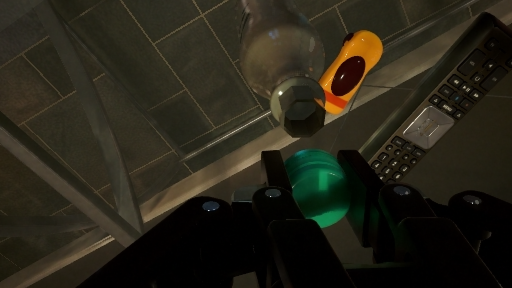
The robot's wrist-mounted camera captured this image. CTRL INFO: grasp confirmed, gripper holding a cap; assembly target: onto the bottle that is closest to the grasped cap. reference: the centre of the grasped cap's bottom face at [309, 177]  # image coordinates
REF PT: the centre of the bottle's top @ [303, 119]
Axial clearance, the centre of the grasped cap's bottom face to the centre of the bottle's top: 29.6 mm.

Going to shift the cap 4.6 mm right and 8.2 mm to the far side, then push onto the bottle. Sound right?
Not yet. That move goes the wrong way. Tilt the cap's tail end 8 deg to the far side, pivoting on its leading end. Move the cap 4.6 mm right and 8.2 mm to the near side. Then guide it straight on.
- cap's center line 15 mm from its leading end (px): [316, 198]
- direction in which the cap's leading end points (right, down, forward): [-0.05, -0.44, 0.90]
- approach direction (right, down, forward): [-0.08, -0.55, 0.83]
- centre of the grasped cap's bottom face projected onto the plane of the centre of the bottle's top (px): [297, 137]
